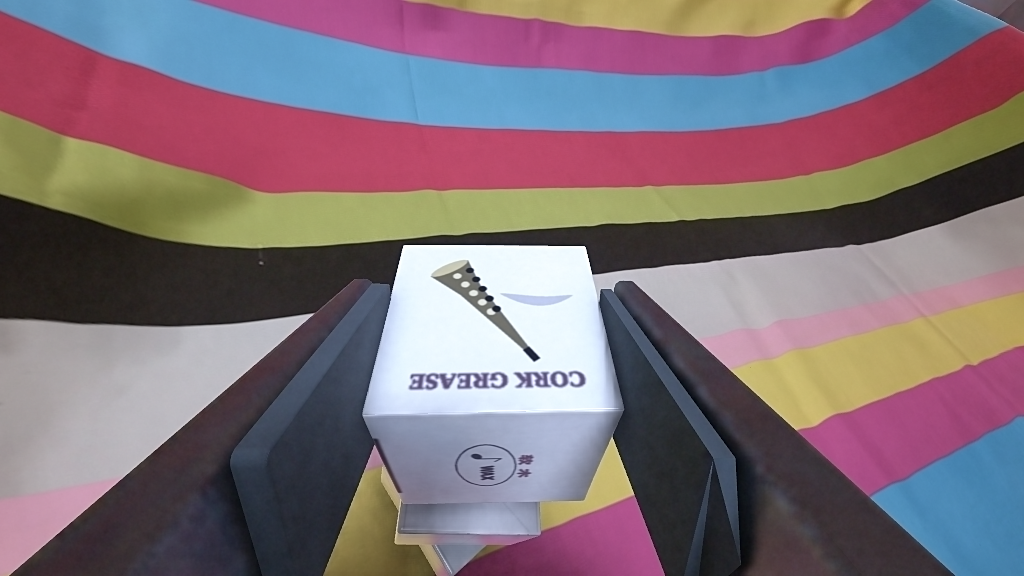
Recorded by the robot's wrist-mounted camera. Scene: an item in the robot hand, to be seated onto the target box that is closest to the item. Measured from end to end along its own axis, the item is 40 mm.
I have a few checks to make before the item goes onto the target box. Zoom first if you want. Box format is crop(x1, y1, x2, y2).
crop(290, 166, 700, 576)
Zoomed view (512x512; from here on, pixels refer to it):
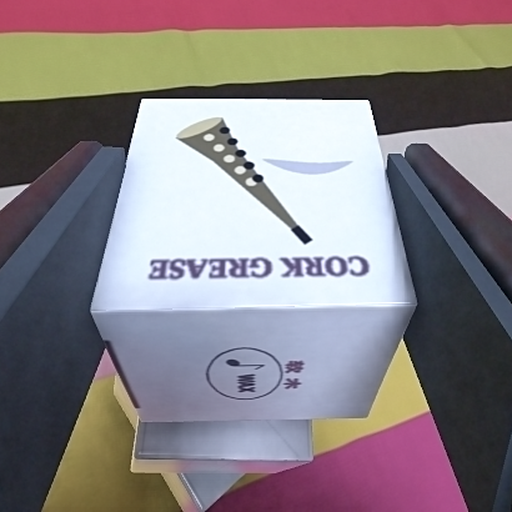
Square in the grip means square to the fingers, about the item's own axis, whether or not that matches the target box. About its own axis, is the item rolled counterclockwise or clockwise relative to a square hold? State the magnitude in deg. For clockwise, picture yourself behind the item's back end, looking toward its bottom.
0 degrees
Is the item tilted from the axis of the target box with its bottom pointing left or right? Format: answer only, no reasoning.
Right
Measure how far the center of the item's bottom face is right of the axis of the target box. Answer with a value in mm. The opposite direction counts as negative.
-1
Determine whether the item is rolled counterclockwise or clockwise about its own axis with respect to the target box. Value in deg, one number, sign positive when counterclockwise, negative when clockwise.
0
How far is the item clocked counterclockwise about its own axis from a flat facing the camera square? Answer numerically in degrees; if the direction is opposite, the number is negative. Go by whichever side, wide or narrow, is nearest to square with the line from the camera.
0
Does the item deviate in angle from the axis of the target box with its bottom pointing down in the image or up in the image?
Down
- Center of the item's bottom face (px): (255, 315)
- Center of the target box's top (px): (232, 352)
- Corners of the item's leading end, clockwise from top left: (168, 235), (341, 234), (368, 419), (139, 423)
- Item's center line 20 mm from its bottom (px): (255, 258)
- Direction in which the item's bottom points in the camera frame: [-0.03, 0.72, 0.70]
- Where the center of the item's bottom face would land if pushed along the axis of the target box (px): (229, 352)
